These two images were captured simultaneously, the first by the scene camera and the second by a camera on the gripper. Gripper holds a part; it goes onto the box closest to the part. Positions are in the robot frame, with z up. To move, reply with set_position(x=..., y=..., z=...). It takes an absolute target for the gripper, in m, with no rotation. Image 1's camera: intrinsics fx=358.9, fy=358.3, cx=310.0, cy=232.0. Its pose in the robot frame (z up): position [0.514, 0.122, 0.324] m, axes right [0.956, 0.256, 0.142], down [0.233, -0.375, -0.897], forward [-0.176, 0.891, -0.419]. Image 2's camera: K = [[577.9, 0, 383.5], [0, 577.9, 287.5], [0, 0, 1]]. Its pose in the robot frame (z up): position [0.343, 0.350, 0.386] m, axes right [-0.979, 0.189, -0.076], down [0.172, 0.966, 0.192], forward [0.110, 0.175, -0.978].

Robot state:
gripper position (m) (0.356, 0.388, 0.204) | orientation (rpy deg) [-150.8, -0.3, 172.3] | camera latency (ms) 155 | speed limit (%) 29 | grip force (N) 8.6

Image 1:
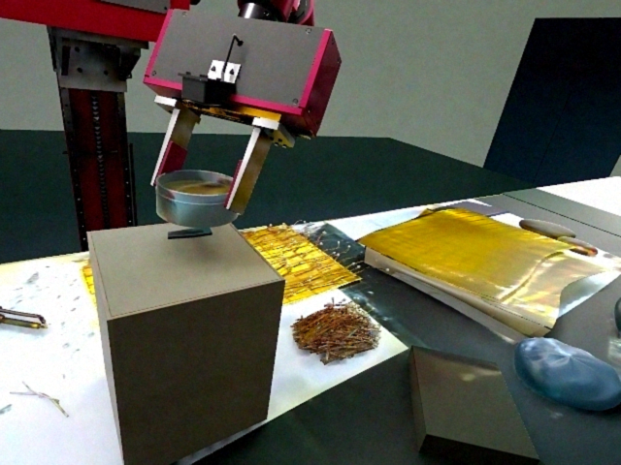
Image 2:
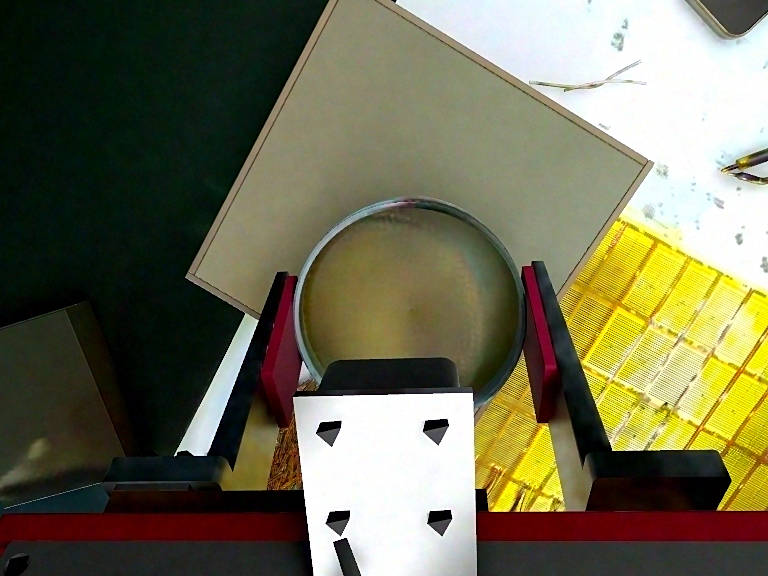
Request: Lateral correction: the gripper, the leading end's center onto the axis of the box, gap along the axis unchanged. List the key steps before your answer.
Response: Now at (0.356, 0.388, 0.204)
Move by (-0.002, -0.023, 0.000)
x: 0.356 - 0.002 = 0.354
y: 0.388 - 0.023 = 0.365
z: 0.204 + 0.000 = 0.204
Final answer: set_position(x=0.354, y=0.365, z=0.204)
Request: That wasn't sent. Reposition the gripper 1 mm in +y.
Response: set_position(x=0.356, y=0.389, z=0.204)
